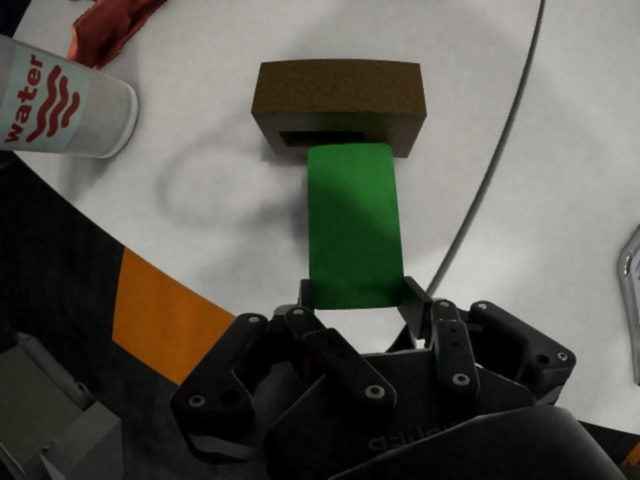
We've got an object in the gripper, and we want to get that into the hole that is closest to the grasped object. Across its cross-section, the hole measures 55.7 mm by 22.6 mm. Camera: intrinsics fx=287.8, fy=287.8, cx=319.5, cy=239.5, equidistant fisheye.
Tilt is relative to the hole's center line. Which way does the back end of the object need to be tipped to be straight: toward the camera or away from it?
The back end needs to be tipped away from the camera.
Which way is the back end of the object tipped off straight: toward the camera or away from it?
The back end is tipped toward the camera.
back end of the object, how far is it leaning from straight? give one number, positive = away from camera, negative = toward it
-2°
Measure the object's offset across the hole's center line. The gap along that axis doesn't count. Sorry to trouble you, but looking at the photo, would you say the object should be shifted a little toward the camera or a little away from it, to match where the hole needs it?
toward
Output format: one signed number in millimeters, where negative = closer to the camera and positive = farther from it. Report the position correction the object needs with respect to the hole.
-5.8
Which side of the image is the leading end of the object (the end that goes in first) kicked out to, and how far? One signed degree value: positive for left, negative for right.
5°
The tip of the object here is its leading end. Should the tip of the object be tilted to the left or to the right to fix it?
The tip should be tilted to the right.
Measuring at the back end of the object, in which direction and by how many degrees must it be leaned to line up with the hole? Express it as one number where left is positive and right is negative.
+5°
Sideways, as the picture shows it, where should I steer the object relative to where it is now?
Further left
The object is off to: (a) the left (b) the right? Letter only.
b
